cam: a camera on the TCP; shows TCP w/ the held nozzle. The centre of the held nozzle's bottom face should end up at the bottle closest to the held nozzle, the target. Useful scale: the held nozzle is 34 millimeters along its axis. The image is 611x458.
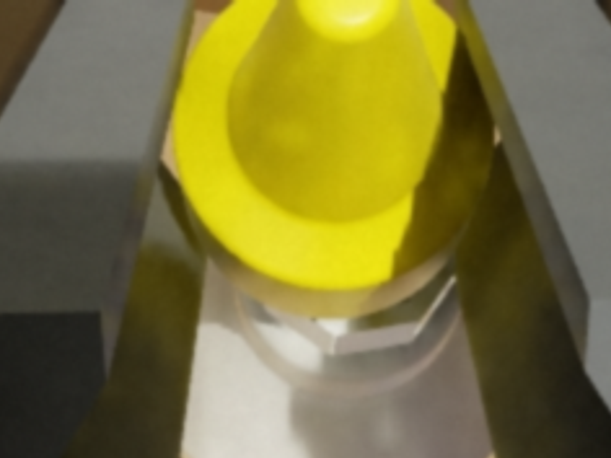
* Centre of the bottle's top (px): x=359, y=224
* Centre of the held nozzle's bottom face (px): x=329, y=175
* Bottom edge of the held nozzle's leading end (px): x=329, y=322
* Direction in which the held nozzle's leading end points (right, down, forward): [-0.01, 0.01, 1.00]
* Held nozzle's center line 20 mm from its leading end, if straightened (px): x=339, y=77
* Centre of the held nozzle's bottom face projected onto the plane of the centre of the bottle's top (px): x=328, y=177

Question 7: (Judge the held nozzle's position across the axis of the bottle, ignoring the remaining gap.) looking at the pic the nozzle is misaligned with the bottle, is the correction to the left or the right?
to the right

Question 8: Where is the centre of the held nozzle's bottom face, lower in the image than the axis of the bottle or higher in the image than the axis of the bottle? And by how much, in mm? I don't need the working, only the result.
Higher, 3.3 mm

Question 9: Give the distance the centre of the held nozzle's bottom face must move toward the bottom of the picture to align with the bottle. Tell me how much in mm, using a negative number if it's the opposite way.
3.3
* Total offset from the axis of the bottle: 3.9 mm
